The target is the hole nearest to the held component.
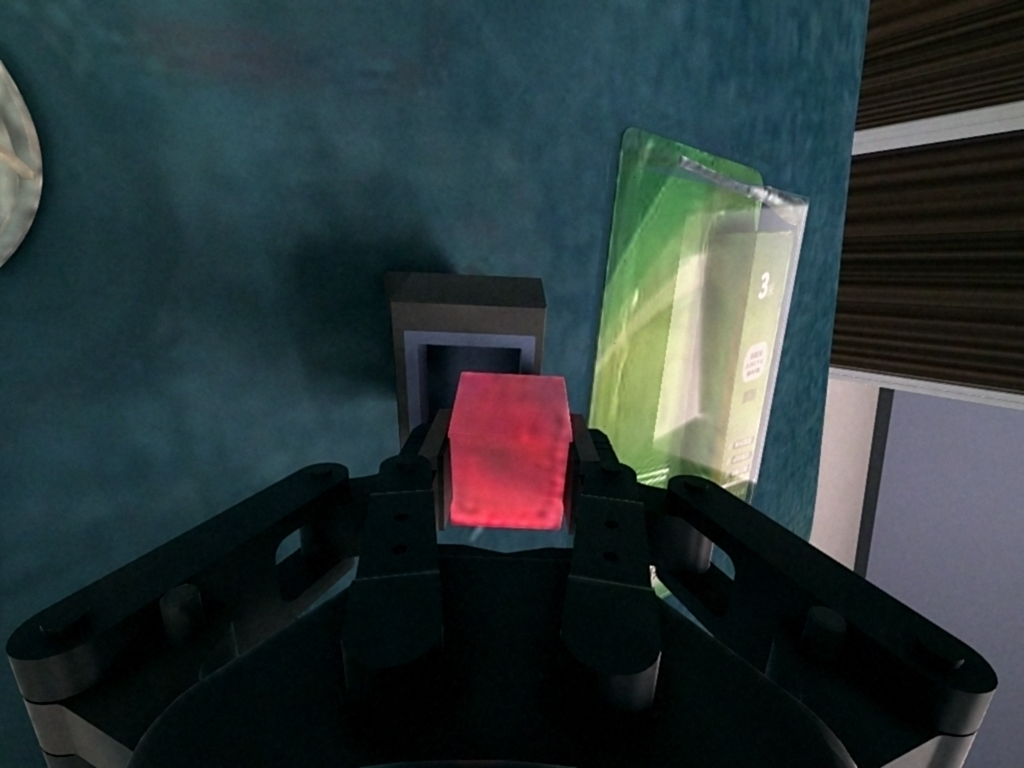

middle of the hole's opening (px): [469, 395]
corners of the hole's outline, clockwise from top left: [417, 343], [522, 348], [516, 441], [421, 437]
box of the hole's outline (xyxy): [417, 343, 522, 441]
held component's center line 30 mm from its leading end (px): [508, 475]
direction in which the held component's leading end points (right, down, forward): [0.02, -0.52, 0.85]
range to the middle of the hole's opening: 17.2 cm
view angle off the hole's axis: 28 deg
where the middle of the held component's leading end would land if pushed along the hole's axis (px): [510, 410]
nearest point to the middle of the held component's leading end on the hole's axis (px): [468, 401]
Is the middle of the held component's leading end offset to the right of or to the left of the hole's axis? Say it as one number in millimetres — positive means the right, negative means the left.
+15.4
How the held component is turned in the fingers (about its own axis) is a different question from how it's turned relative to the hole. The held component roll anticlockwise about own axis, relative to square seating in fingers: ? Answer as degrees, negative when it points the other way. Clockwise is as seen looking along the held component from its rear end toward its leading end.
-1
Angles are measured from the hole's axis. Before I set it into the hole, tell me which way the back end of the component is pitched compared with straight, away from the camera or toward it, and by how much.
Away from the camera by 6°
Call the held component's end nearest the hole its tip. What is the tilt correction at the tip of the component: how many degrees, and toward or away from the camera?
6° away from the camera
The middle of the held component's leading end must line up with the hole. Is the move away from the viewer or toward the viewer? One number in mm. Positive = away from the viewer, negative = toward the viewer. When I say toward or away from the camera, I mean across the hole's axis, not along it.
-4.7
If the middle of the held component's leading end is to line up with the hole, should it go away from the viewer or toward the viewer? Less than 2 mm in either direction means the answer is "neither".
toward
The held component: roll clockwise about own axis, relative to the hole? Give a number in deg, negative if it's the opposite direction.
0
